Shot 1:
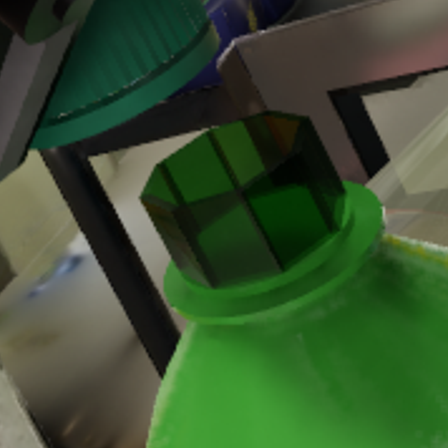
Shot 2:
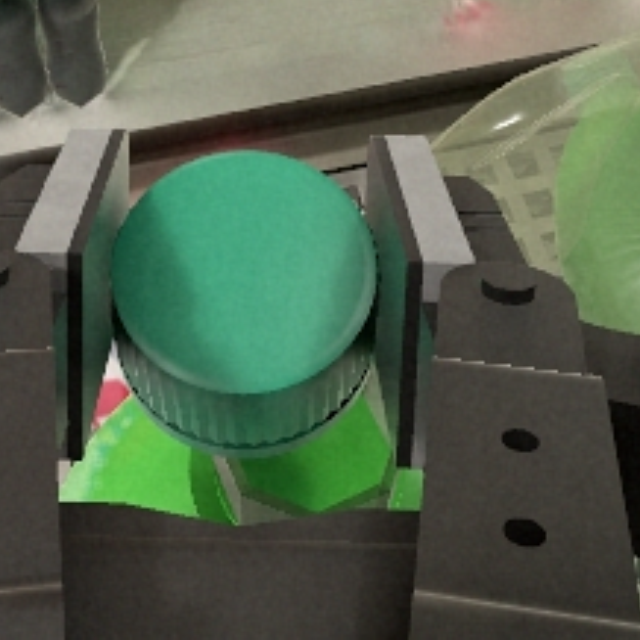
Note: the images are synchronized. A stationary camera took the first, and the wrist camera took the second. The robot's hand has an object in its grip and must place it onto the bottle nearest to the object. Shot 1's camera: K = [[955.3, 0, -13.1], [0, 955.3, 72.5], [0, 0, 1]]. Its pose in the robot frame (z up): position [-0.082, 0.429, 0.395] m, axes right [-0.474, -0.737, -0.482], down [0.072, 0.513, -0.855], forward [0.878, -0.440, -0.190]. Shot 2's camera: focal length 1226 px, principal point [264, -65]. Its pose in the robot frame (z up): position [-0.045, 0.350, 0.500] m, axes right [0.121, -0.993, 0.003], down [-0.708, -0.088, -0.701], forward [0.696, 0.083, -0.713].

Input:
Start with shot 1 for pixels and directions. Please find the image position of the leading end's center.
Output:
[112, 86]
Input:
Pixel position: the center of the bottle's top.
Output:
[222, 157]
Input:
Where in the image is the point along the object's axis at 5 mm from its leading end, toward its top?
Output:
[95, 55]
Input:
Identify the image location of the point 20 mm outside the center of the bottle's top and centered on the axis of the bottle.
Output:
[159, 35]
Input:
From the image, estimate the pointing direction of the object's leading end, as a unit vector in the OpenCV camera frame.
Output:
[0.47, 0.85, 0.21]
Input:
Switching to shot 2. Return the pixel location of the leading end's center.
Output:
[246, 326]
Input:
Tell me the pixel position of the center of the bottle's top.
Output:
[312, 418]
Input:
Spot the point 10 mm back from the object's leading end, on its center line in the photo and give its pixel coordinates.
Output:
[245, 287]
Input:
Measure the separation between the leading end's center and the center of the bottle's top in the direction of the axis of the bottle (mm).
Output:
17.3
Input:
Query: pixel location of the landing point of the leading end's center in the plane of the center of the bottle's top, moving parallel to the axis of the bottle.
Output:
[247, 389]
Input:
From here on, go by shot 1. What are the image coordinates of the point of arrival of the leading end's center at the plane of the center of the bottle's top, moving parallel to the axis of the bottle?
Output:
[168, 192]
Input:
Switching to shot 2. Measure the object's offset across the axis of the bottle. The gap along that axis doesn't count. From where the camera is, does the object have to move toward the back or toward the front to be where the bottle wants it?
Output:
front
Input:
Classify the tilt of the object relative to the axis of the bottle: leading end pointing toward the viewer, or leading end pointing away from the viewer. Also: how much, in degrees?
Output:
1° away
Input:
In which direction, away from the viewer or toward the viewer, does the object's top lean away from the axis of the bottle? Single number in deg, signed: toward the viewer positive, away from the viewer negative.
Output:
1
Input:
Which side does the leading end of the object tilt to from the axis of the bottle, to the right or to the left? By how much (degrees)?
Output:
0°
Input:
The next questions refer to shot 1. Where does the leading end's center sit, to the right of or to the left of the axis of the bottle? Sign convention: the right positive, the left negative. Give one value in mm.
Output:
-8.9
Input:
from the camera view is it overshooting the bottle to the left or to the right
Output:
to the left
